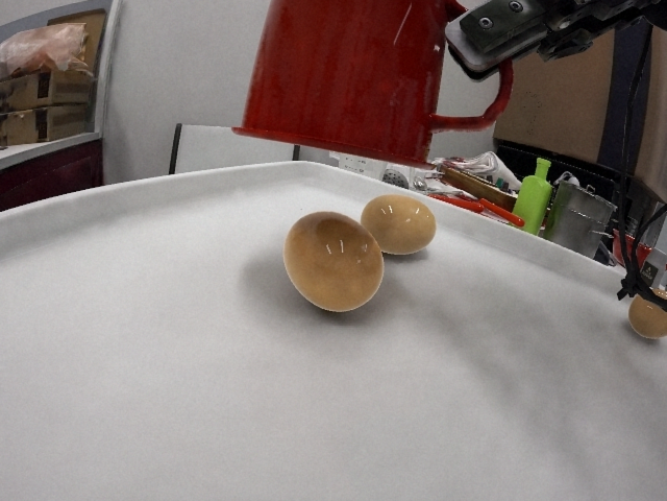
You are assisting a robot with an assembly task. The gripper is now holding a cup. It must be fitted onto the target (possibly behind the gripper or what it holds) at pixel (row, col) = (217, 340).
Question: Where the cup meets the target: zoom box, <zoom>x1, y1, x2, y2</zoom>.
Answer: <zoom>200, 0, 500, 300</zoom>
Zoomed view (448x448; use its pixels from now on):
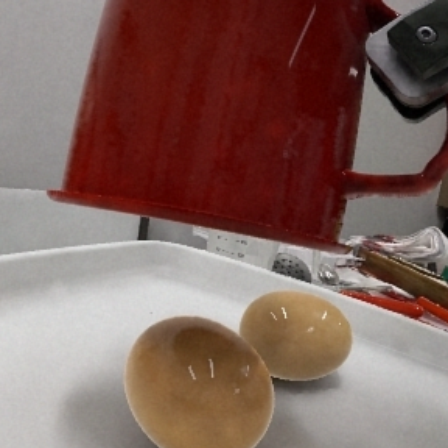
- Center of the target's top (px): (209, 325)
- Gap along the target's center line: 30 mm
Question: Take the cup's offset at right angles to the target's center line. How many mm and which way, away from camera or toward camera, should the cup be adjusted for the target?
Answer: 5 mm toward the camera.
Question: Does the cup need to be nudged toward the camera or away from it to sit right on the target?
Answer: Toward it
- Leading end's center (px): (200, 223)
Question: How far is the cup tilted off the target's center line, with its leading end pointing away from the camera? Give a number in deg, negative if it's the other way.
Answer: -3
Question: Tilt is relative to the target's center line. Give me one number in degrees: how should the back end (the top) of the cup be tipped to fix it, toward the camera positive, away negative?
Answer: +3°
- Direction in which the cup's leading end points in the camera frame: [-0.18, 0.92, 0.35]
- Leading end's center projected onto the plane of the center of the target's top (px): (184, 316)
